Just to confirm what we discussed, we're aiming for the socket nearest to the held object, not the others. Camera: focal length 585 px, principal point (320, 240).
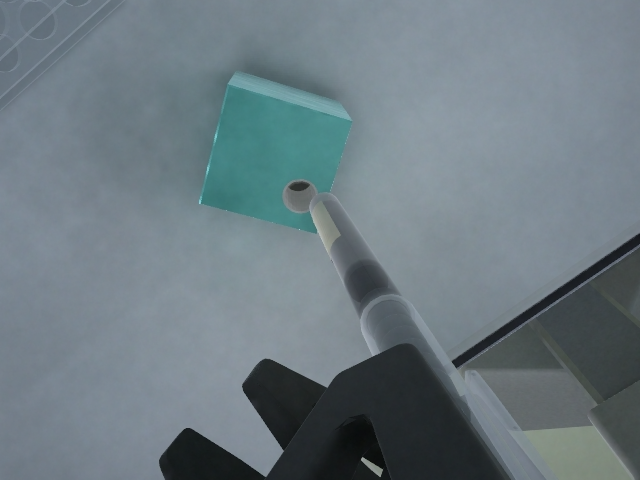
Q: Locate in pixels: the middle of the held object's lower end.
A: (323, 204)
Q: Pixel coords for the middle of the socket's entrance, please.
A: (300, 196)
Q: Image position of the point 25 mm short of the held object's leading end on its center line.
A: (336, 228)
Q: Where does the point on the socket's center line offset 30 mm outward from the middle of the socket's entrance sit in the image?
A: (304, 226)
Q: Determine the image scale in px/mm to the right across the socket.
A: 3.0
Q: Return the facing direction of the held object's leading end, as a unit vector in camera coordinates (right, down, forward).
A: [-0.15, -0.33, 0.93]
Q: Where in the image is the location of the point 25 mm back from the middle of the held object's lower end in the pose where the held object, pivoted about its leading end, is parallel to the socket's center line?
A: (329, 232)
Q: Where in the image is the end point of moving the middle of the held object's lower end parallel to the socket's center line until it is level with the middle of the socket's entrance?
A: (320, 193)
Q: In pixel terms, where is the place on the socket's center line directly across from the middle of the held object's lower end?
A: (302, 207)
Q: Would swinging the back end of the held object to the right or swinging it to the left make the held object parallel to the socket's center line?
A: left
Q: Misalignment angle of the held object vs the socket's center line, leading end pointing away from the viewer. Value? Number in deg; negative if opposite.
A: 1.5
